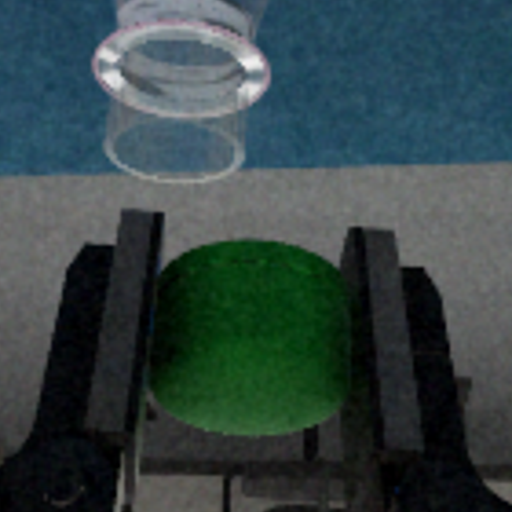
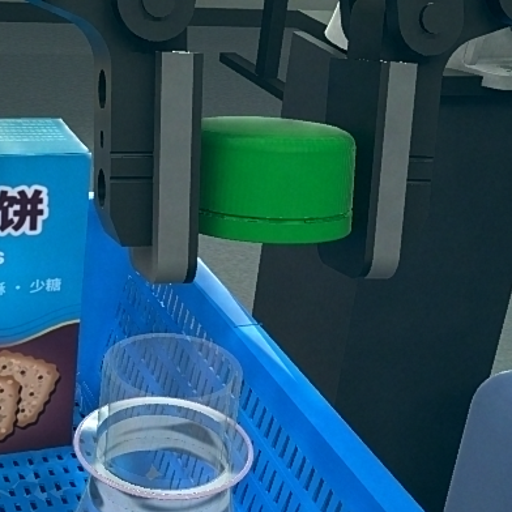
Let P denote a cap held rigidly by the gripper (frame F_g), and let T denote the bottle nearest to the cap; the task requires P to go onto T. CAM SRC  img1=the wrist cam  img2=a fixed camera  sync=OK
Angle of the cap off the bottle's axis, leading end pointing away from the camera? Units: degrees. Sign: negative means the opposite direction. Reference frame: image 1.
11.2
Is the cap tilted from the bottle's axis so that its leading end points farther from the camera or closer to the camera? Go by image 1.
Farther
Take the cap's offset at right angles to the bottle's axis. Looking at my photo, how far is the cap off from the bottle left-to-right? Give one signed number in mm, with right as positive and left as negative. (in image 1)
+14.6 mm
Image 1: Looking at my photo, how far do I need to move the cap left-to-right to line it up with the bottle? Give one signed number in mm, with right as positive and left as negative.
-14.6 mm
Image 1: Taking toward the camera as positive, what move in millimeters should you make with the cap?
-3.1 mm
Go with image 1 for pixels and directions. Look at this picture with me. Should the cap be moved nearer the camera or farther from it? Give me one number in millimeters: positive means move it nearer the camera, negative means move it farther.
-3.1 mm
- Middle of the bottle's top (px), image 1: (174, 152)
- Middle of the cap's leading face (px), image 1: (251, 293)
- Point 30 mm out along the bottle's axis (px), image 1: (158, 320)
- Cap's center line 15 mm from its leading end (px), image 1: (249, 384)
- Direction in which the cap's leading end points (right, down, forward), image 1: [0.02, -0.69, 0.72]
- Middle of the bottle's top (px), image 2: (173, 366)
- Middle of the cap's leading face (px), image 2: (263, 224)
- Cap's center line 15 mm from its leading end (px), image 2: (268, 138)
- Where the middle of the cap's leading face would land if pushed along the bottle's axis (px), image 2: (244, 353)
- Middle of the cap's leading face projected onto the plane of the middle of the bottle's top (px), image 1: (257, 149)
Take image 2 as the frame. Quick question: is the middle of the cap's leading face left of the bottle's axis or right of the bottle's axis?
Right
